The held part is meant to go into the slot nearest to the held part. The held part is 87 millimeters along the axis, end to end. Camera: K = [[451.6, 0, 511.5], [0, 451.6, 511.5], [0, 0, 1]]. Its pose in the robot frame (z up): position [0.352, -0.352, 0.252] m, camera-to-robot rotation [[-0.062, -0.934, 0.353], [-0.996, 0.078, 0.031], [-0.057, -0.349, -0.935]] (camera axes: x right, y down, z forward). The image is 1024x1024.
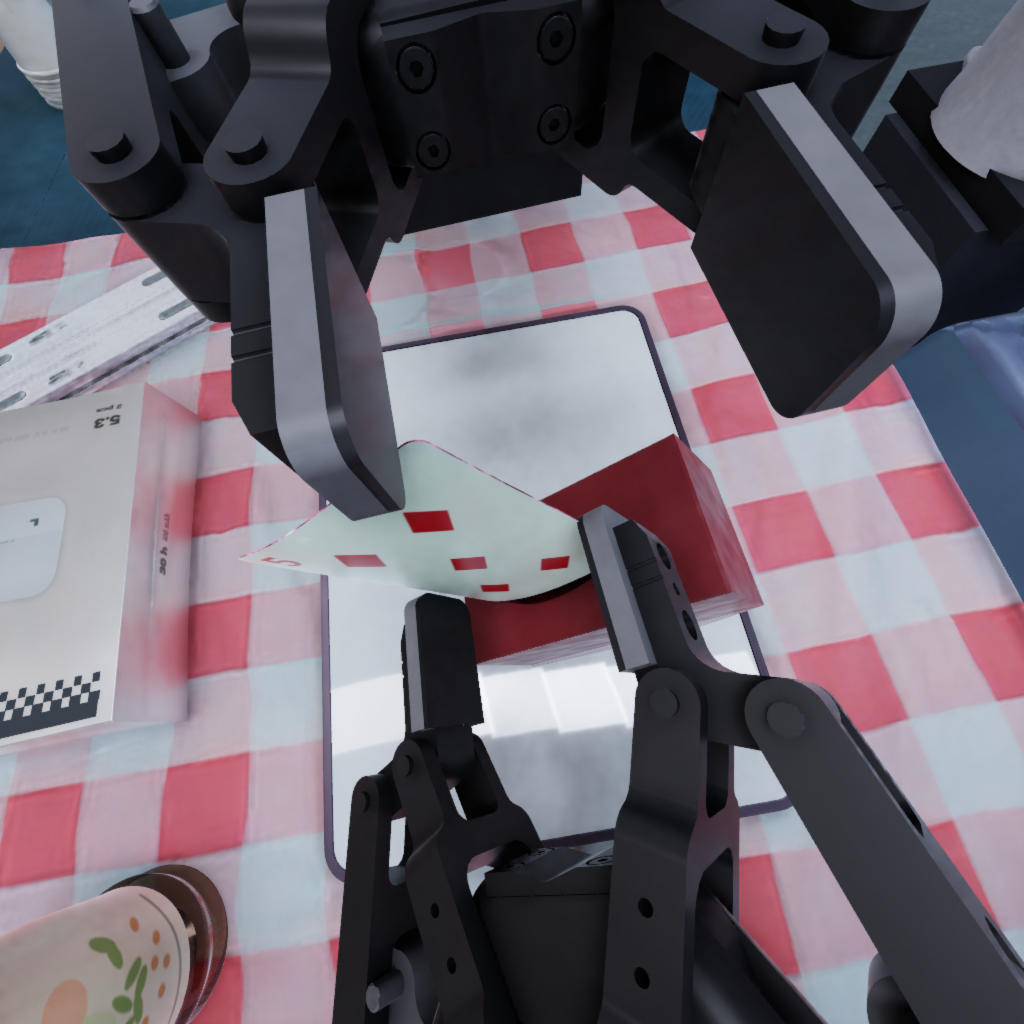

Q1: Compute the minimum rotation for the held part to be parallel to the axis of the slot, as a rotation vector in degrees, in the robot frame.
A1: [-3, 0, 0]
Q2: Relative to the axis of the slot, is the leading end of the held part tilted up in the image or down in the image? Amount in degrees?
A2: down, 1°
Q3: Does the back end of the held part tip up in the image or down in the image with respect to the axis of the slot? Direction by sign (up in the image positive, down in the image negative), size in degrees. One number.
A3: 1
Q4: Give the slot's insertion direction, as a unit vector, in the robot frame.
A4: [-0.01, -0.59, -0.81]
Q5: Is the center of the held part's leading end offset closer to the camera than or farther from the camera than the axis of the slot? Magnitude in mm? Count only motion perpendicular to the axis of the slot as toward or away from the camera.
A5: closer, 3.1 mm
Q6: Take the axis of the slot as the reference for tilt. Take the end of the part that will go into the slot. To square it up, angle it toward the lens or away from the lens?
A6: Toward the lens
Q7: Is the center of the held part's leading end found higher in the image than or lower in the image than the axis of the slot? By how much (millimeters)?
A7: lower, 0.4 mm
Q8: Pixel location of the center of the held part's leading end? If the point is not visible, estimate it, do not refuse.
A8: [557, 582]
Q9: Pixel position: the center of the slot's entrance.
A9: [561, 582]
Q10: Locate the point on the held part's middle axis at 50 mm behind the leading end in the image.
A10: [450, 553]
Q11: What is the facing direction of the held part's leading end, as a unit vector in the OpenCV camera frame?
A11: [0.59, 0.26, 0.76]
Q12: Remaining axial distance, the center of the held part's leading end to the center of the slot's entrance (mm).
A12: 6.8 mm
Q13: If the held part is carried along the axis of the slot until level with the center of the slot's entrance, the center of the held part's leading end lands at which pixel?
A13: [568, 585]
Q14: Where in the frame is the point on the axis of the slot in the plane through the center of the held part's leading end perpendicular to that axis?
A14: [550, 579]
